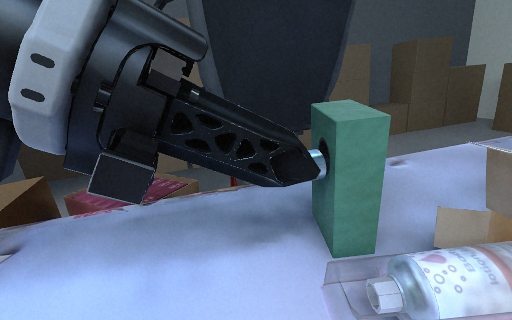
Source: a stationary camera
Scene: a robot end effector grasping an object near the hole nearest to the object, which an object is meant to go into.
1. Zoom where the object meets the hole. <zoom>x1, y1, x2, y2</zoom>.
<zoom>280, 100, 380, 200</zoom>
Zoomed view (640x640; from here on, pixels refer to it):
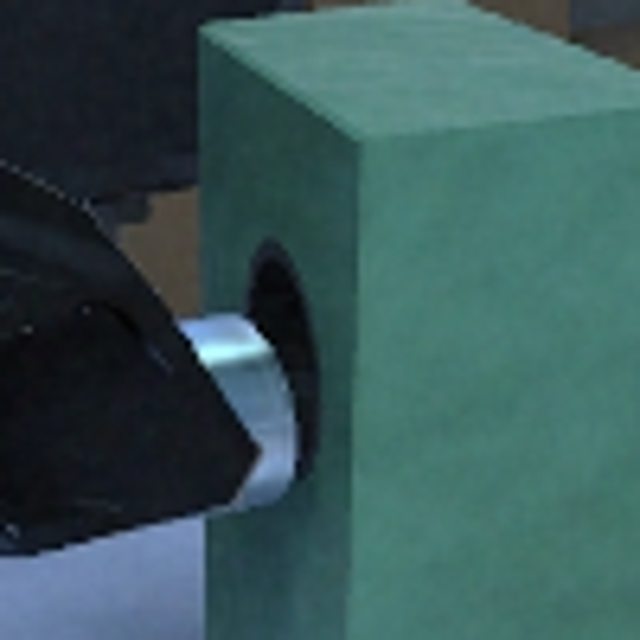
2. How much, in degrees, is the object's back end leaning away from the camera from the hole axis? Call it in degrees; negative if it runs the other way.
-14
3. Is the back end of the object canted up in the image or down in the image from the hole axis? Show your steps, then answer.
Leading end at (245, 408)
10 mm back along its center line: (143, 430)
If it were straight, that would be at (133, 421)
The difference has a component of 9.4 px down in the image
At about 11.4 px/mm, that's 9.4 / 11.4 = 0.8 mm
Its back end leans asin(0.8 / 10) = 5° that way, so its leading end points up in the image
=> Down
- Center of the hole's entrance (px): (280, 360)
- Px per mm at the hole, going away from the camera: 3.2
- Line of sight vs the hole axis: 74°
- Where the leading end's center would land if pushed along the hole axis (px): (293, 403)
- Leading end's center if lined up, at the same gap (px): (234, 365)
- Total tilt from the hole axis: 14°
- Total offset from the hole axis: 4.5 mm
